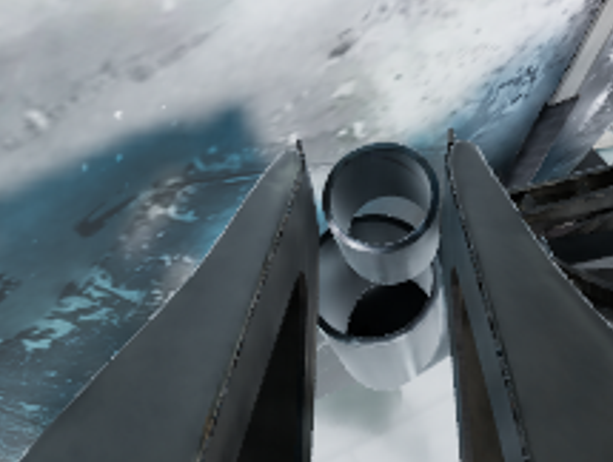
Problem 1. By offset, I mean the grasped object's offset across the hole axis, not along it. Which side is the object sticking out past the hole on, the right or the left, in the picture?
right

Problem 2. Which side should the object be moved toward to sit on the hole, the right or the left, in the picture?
left

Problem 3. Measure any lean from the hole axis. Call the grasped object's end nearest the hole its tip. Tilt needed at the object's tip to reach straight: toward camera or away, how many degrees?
Toward, 7°

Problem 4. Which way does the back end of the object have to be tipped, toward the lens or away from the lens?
Away from the lens

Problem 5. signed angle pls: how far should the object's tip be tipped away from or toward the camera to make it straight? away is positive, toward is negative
-7°

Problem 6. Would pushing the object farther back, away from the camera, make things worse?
Yes

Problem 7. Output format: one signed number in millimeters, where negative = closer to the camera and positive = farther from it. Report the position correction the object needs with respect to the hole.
-6.0
